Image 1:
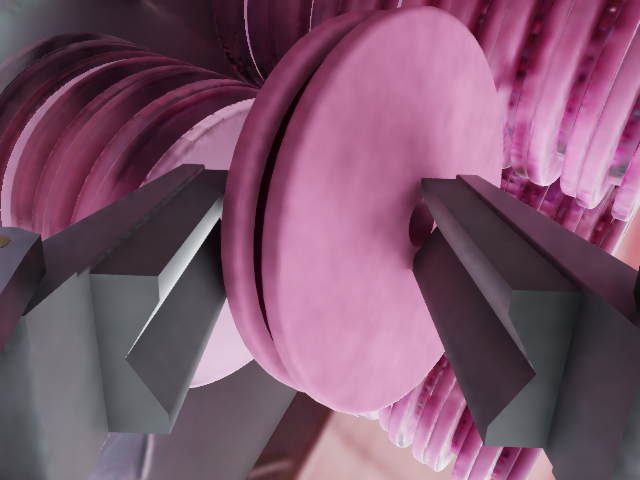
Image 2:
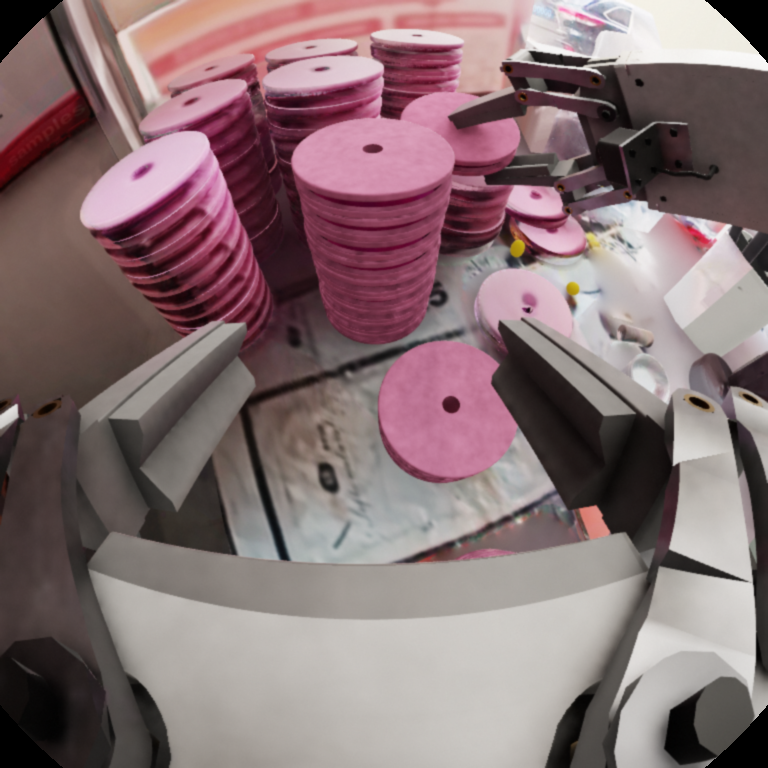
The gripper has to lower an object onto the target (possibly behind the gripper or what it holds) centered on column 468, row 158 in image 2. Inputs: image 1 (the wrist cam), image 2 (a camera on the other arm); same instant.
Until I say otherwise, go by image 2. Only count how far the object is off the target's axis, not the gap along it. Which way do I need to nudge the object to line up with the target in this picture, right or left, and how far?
Right, 11.0 mm

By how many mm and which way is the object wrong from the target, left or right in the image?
11.0 mm left

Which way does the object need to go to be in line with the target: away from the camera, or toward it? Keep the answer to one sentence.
It needs to go away from the camera.

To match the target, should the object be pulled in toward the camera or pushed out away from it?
Pushed out

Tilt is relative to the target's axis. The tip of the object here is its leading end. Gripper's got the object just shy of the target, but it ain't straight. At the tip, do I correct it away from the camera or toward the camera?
Toward

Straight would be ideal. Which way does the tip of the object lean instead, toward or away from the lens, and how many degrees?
Away from the lens, 14°

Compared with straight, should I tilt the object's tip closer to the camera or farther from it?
Closer to the camera.
